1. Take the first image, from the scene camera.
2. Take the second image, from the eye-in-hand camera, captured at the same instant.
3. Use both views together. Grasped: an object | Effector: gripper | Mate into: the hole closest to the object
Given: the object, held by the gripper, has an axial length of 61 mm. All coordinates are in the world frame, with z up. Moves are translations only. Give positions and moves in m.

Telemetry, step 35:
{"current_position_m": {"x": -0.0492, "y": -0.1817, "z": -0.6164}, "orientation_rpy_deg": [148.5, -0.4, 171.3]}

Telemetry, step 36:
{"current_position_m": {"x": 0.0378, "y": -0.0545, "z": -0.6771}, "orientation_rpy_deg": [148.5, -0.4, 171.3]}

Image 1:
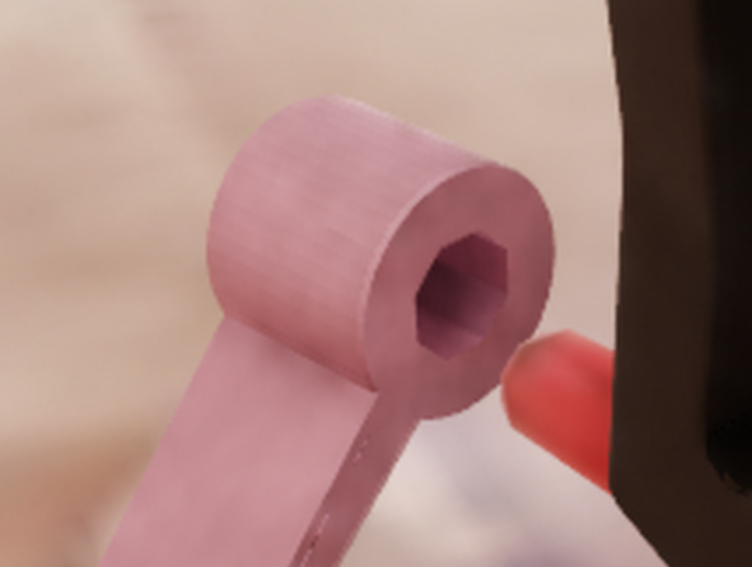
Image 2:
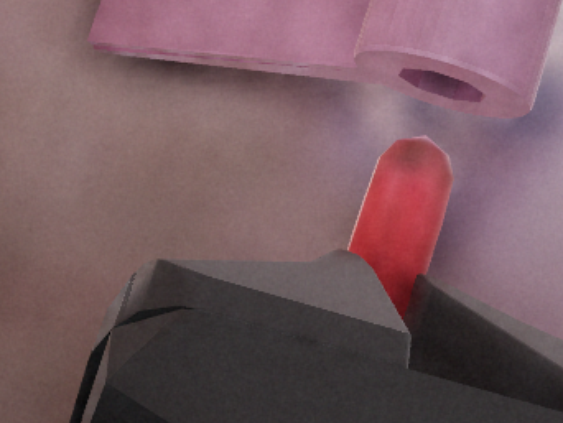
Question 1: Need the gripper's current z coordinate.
-0.6771 m
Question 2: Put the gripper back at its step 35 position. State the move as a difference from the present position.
{"x": -0.0870, "y": -0.1272, "z": 0.0607}
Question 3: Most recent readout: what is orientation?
[148.5, -0.4, 171.3]
